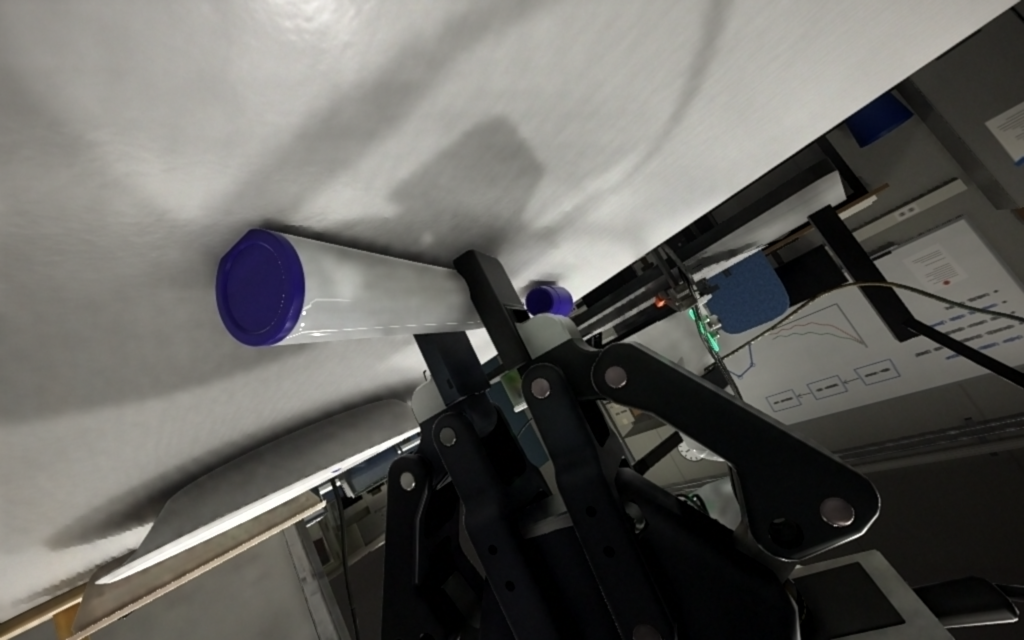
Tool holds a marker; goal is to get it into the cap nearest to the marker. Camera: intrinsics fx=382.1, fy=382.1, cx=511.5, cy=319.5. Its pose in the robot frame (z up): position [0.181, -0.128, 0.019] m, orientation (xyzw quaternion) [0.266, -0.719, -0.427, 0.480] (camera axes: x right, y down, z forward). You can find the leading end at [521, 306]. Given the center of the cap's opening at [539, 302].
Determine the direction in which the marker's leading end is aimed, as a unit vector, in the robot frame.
[-1.00, 0.02, 0.01]
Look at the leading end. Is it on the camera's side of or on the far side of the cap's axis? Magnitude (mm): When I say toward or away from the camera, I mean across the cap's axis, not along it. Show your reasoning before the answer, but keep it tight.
Leading end at [521, 306], cap at [539, 302]
Gap along the axis ≈ 15.0 mm
Pushed straight in, it lands at [533, 306]
Its miss has a component of 5.7 px away from the camera
Scale that way ≈ 1.99 px/mm
Offset = 5.7 / 1.99 = 2.9 mm
Answer: far side, 2.9 mm
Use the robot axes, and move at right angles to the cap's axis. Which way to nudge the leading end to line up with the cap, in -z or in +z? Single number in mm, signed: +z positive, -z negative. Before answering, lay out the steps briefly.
Move down in the image ≈ -2.0 mm, along [0.00, 0.53, 0.85]
Move away from the camera ≈ -2.8 mm, along [0.00, 0.85, -0.53]
z: -2.0 × 0.85 + -2.8 × -0.53 = -0.2 mm
Answer: -0.2
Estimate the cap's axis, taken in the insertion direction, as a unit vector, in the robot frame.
[-1.00, 0.00, 0.00]
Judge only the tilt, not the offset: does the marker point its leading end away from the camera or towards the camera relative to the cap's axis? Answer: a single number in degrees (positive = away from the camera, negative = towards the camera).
1
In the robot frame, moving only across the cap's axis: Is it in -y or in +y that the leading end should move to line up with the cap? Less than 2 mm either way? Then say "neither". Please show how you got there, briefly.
Move down in the image ≈ -2.0 mm, along [0.00, 0.53, 0.85]
Move away from the camera ≈ -2.8 mm, along [0.00, 0.85, -0.53]
y: -2.0 × 0.53 + -2.8 × 0.85 = -3.4 mm
Answer: -y
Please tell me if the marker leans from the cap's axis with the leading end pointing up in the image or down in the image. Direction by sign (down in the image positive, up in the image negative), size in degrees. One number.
1
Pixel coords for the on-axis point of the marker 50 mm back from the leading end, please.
[465, 302]
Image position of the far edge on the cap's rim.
[526, 302]
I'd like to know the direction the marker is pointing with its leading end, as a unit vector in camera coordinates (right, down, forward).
[0.38, -0.01, 0.92]
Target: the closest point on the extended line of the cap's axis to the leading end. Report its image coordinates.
[527, 302]
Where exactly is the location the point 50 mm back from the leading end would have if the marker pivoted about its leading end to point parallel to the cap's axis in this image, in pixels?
[463, 305]
